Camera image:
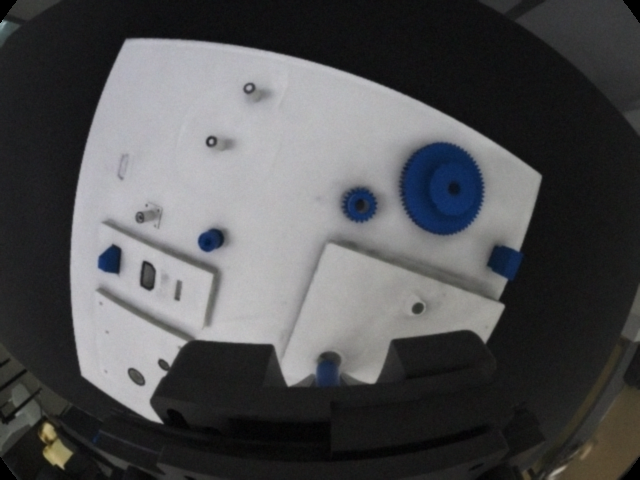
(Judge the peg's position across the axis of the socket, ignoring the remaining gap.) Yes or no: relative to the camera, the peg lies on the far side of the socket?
Yes
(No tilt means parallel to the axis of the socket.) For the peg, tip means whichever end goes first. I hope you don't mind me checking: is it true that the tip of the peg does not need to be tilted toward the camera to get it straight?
No
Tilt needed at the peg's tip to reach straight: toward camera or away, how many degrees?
Toward, 14°
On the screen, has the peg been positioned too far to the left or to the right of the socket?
It has been positioned too far to the left.
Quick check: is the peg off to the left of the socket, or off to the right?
It's off to the left.
